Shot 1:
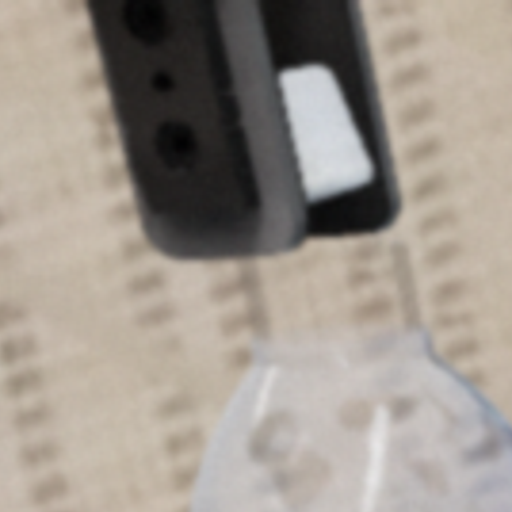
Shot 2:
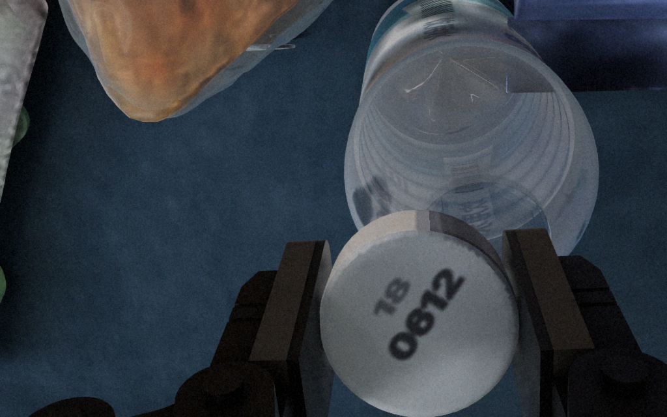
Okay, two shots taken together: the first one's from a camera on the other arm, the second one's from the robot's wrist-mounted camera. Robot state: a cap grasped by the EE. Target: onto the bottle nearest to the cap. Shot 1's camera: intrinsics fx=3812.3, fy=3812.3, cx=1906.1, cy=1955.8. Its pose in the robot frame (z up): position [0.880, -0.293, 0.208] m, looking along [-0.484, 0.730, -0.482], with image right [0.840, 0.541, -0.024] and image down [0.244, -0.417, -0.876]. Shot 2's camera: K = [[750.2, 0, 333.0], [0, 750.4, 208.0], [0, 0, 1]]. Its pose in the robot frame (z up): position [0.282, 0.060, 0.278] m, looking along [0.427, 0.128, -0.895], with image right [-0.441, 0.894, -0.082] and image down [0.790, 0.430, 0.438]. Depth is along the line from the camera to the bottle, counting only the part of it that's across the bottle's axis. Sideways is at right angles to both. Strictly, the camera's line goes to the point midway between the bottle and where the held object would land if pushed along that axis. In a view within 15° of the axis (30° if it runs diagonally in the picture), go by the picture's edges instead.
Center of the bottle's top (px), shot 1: (321, 245)
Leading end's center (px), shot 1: (275, 210)
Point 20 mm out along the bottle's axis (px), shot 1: (291, 98)
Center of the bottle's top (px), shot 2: (488, 277)
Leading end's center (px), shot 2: (417, 294)
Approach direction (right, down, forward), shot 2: [0.08, -0.44, 0.90]
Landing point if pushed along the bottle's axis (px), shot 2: (417, 277)
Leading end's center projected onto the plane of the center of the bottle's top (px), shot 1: (284, 253)

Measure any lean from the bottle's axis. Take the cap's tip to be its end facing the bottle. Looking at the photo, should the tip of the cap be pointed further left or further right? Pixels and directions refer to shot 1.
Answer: It should be pointed further left.

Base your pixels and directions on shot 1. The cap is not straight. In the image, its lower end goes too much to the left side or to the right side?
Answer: right

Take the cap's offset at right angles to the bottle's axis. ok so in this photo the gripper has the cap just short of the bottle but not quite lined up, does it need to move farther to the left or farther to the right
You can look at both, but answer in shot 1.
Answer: farther to the right

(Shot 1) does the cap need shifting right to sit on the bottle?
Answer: yes

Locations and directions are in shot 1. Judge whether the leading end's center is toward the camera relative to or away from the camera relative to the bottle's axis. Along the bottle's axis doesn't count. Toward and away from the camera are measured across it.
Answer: Toward

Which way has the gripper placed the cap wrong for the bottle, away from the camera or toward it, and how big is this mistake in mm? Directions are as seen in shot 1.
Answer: Toward the camera, 11.4 mm.
